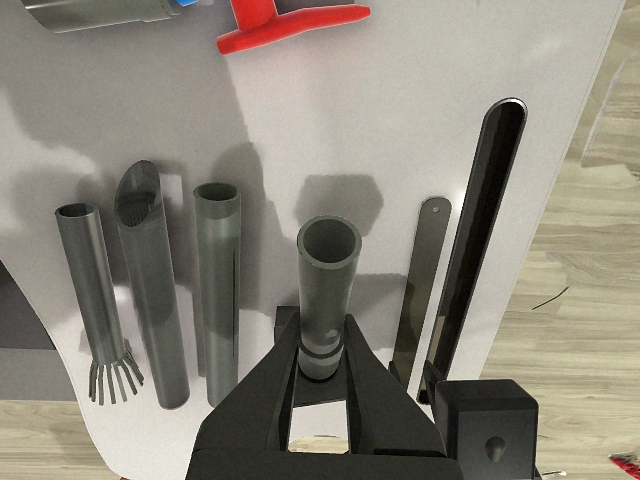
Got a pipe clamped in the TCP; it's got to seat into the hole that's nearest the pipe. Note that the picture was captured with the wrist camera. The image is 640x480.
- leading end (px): [318, 358]
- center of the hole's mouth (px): [317, 358]
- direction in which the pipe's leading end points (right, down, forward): [-0.03, 0.55, 0.83]
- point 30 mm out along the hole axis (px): [323, 348]
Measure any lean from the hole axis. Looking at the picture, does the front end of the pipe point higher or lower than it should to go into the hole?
lower
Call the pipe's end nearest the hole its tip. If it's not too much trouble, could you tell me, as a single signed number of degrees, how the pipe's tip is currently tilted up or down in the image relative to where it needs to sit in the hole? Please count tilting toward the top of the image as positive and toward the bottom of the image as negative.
-4°
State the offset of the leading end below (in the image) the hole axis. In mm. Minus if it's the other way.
0.3
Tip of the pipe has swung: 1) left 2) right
2
